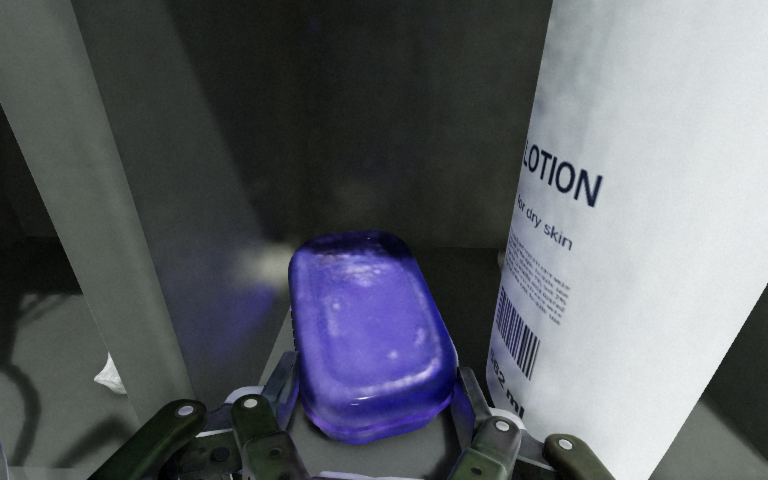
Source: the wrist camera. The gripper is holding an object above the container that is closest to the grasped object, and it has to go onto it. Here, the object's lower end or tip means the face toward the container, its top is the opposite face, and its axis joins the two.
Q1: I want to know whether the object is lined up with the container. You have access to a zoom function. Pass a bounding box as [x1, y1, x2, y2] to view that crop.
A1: [200, 170, 510, 480]
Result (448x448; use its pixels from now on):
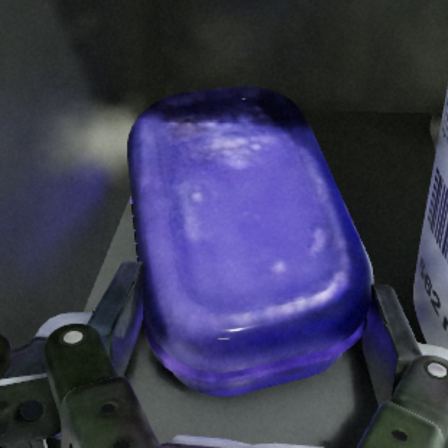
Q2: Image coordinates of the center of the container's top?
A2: (237, 236)
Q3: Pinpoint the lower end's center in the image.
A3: (238, 204)
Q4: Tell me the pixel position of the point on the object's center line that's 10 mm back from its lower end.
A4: (240, 187)
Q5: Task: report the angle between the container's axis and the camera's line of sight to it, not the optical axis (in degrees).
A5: 48
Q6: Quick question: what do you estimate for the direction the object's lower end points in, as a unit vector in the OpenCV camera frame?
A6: [-0.07, 0.73, 0.68]
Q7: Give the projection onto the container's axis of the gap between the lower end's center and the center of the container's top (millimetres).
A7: 15
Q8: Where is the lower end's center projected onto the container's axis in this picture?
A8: (236, 204)
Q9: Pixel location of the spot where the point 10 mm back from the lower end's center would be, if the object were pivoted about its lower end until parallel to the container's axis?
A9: (238, 181)
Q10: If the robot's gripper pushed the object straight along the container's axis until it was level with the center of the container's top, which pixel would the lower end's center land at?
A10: (239, 237)
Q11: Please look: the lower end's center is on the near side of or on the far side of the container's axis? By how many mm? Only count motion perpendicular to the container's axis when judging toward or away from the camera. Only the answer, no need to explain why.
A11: 1 mm to the near side
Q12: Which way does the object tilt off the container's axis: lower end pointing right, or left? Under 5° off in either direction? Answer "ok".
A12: ok
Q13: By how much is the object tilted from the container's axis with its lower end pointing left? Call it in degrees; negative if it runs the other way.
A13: 3
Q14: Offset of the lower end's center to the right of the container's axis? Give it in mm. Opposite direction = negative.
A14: 1
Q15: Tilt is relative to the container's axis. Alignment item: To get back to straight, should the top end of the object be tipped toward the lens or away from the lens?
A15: The top end should be tipped 15° away from the lens.
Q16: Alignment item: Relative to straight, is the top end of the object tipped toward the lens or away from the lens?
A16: The top end is tipped 15° toward the lens.
